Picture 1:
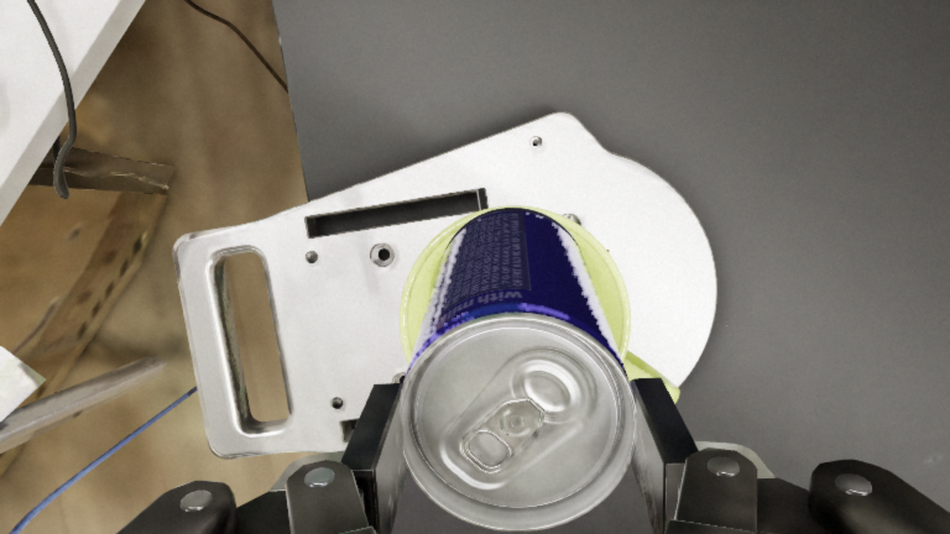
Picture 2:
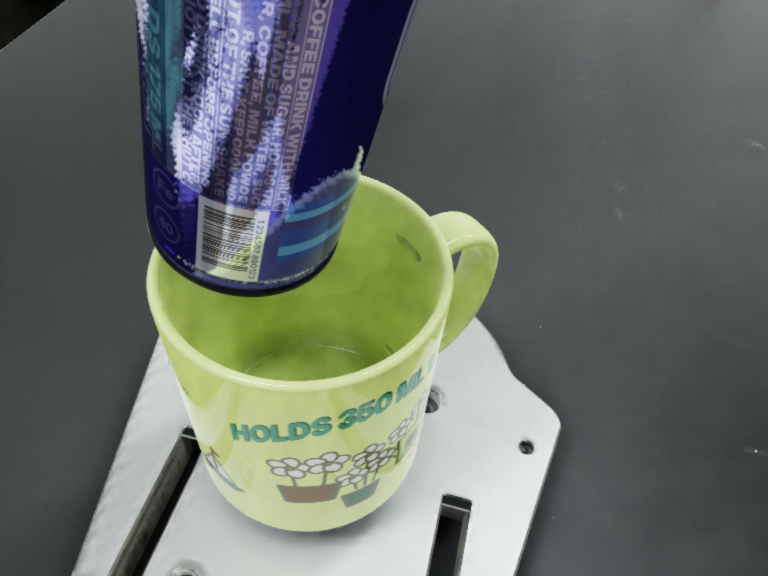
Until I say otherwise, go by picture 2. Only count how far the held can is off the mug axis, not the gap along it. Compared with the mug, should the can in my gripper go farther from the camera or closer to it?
It should go closer to the camera.

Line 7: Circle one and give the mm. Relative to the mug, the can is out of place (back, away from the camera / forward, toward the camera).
Back, away from the camera, 8.3 mm

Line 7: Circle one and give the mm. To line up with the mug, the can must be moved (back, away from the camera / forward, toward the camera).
Forward, toward the camera, 8.3 mm

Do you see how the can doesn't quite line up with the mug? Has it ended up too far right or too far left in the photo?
It's ended up too far left.

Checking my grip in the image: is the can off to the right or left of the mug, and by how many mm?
Left, 14.7 mm

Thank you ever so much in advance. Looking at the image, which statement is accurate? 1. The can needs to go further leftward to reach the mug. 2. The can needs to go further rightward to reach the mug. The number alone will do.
2

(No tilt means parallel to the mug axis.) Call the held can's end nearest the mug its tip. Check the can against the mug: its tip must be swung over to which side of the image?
Right

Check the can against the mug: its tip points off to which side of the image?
Left

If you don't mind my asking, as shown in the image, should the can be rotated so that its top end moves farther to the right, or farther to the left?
Its top end should move 10° farther to the left.

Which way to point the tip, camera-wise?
Toward the camera.

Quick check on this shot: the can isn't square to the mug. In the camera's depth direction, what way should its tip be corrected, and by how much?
Toward the camera, 8°
